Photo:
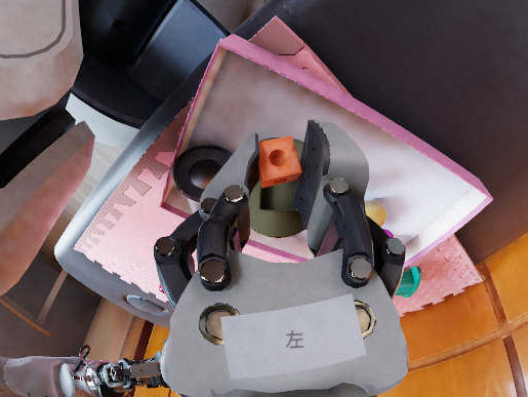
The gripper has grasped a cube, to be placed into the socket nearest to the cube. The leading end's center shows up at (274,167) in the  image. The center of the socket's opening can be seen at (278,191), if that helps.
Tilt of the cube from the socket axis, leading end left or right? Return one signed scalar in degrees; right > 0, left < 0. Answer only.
-6

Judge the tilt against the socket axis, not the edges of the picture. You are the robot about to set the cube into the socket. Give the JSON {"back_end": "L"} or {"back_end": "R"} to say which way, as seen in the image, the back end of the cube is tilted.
{"back_end": "R"}

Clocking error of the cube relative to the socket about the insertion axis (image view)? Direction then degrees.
CCW 17 deg

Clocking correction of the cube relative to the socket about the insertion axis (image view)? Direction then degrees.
CW 17 deg

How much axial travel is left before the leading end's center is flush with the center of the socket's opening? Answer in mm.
Unclear from nearly end-on: about 11 to 30 mm. A side view would help.

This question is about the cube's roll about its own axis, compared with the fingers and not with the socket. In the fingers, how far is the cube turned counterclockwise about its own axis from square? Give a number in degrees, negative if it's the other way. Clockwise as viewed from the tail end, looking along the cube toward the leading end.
15

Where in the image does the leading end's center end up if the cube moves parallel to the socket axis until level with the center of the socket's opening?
(275,175)

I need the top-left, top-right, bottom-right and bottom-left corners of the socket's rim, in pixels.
(261,172), (298,174), (297,211), (258,209)

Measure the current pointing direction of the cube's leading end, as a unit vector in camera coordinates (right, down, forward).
[-0.10, 0.35, 0.93]

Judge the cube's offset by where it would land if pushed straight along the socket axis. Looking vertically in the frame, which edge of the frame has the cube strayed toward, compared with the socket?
The top edge

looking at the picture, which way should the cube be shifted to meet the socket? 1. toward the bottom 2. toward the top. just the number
1
